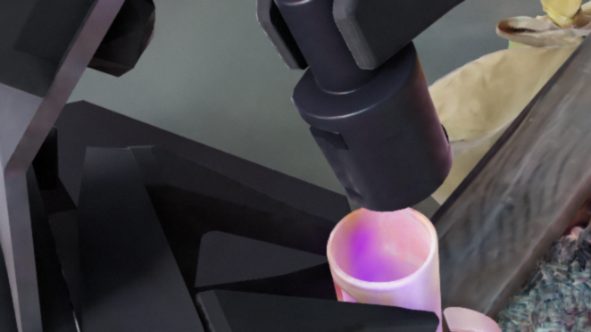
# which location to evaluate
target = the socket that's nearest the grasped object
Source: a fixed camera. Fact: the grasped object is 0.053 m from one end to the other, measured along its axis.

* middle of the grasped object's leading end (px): [398, 168]
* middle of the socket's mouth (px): [382, 242]
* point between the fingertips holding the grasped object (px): [315, 45]
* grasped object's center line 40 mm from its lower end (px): [334, 33]
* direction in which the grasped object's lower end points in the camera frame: [0.26, 0.55, 0.79]
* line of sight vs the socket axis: 42 degrees

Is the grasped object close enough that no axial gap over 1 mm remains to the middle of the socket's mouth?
no
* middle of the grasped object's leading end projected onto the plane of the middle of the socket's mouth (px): [407, 256]

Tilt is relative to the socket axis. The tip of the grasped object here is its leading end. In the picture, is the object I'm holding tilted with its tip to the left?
No

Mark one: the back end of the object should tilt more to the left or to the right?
right

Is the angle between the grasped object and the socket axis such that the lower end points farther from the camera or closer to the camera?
farther

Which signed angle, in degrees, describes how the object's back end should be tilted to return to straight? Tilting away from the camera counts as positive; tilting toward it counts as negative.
+3°

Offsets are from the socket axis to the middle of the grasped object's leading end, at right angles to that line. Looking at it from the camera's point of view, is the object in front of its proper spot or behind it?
front

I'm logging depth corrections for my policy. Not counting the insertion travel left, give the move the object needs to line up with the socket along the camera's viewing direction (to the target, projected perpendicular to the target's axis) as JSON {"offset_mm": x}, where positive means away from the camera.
{"offset_mm": 6}
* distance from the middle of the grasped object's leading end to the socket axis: 9 mm
